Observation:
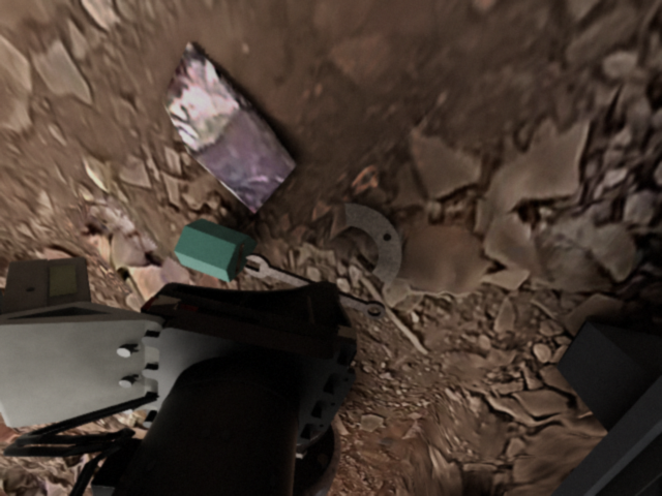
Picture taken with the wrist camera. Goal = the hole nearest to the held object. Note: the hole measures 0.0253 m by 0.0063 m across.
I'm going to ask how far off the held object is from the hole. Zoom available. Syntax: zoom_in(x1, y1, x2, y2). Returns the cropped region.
zoom_in(200, 200, 320, 320)
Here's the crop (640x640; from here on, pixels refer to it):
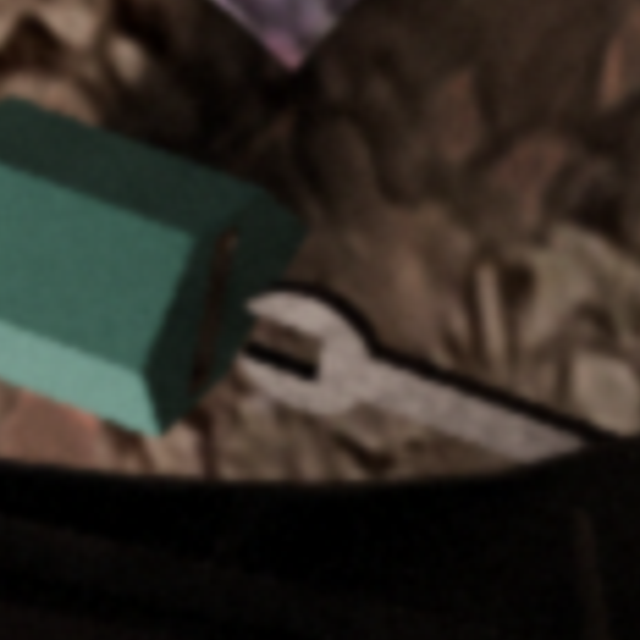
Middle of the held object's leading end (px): (247, 324)
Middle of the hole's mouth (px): (212, 312)
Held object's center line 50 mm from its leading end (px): (545, 437)
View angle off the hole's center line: 71 degrees
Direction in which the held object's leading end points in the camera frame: [-0.94, -0.35, 0.02]
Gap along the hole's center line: 6.4 mm
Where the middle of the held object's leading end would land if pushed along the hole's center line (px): (209, 310)

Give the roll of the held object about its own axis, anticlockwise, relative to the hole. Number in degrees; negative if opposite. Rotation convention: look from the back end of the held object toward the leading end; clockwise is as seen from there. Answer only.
11

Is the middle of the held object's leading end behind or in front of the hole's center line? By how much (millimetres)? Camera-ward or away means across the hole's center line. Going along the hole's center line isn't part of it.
Unclear from this view: probably between 6.0 mm in front and 5.0 mm behind. I'd look again from closer, or from another side.

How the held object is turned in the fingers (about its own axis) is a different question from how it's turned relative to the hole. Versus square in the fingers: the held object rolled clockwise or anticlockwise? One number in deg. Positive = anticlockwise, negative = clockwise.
10

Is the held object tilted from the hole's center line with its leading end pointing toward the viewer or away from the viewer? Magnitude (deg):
0 degrees
